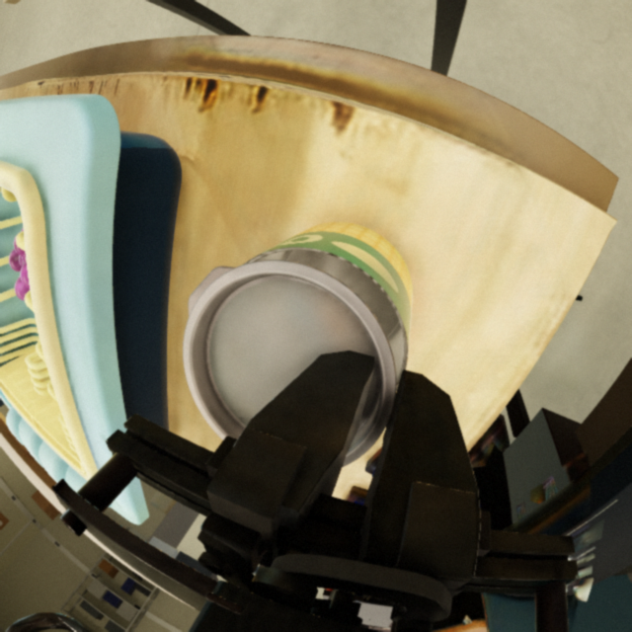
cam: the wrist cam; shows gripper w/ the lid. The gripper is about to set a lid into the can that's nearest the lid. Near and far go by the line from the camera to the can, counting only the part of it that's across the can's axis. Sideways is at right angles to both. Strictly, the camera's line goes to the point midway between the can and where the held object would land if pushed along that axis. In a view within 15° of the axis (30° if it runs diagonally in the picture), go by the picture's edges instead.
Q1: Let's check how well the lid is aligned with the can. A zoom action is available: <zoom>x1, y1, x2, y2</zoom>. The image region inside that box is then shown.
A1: <zoom>170, 140, 540, 510</zoom>
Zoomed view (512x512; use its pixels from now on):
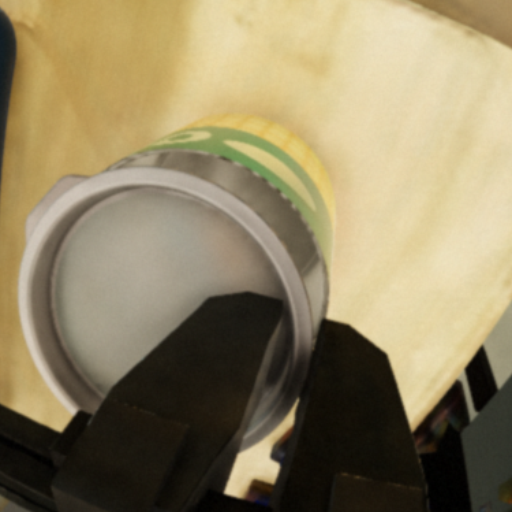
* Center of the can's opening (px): (187, 285)
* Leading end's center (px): (163, 318)
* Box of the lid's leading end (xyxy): [53, 183, 295, 427]
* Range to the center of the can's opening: 10.5 cm
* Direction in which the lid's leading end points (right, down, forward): [0.29, -0.23, 0.93]
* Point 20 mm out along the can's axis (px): (155, 333)
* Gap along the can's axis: 11.9 mm
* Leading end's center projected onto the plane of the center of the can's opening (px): (181, 291)

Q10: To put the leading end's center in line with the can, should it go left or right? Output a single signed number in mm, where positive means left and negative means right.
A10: -0.5

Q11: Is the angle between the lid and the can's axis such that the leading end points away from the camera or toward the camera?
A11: Away

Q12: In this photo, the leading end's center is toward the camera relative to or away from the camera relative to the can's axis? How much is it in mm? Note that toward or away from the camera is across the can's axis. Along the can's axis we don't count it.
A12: Away, 2.5 mm

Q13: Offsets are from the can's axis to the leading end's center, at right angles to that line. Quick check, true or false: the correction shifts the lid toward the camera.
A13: True
